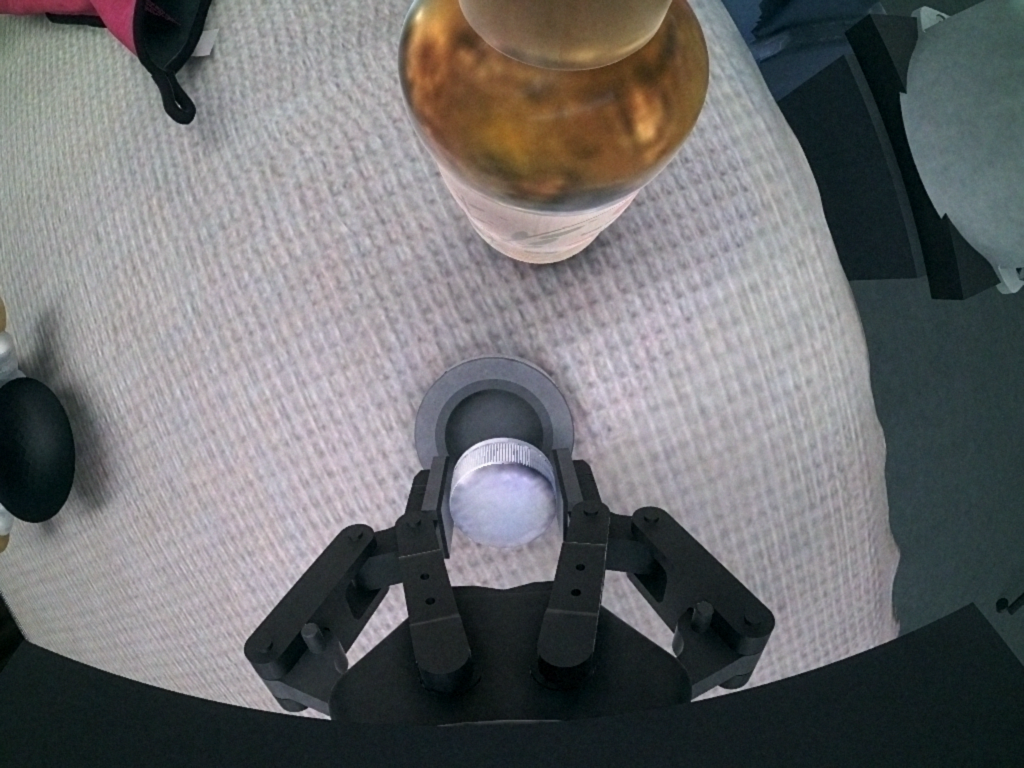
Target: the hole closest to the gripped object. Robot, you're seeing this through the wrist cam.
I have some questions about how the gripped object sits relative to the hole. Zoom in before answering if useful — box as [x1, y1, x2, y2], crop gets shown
[380, 340, 640, 600]
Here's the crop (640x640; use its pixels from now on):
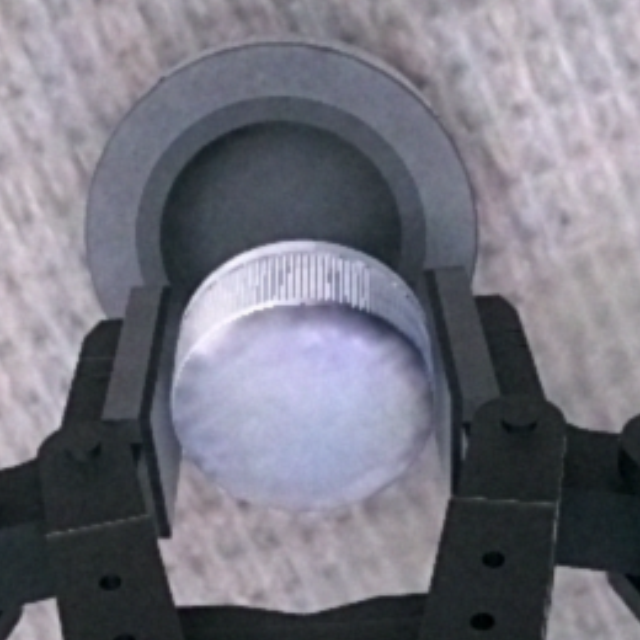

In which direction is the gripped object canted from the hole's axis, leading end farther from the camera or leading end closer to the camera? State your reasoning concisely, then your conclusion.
Leading end at x=304, y=350
10 mm back along its center line: x=303, y=385
If it were straight, that would be at x=303, y=372
The difference has a component of 13.7 px farther from the camera
At about 6.1 px/mm, that's 13.7 / 6.1 = 2.2 mm
Its back end leans asin(2.2 / 10) = 13° that way, so its leading end points closer to the camera
Answer: closer

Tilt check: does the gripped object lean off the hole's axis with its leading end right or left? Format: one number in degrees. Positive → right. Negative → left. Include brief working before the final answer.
Leading end at x=304, y=350
10 mm back along its center line: x=303, y=385
If it were straight, that would be at x=303, y=372
The difference has a component of 1.5 px right
At about 6.61 px/mm, that's 1.5 / 6.61 = 0.2 mm
Its back end leans asin(0.2 / 10) = 1° that way, so its leading end points left
Answer: -1

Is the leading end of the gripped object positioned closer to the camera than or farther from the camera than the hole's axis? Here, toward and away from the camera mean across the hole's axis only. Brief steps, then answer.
Leading end at x=304, y=350, hole at x=280, y=240
Gap along the axis ≈ 19.9 mm
Pushed straight in, it lands at x=305, y=310
Its miss has a component of 67.7 px farther from the camera
Scale that way ≈ 5.51 px/mm
Offset = 67.7 / 5.51 = 12.3 mm
Answer: farther
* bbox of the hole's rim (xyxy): [159, 121, 401, 354]
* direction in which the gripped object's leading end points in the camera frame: [-0.01, -0.37, 0.93]
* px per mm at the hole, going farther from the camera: 5.6
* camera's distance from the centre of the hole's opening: 20.9 cm
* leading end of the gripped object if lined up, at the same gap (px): x=276, y=273
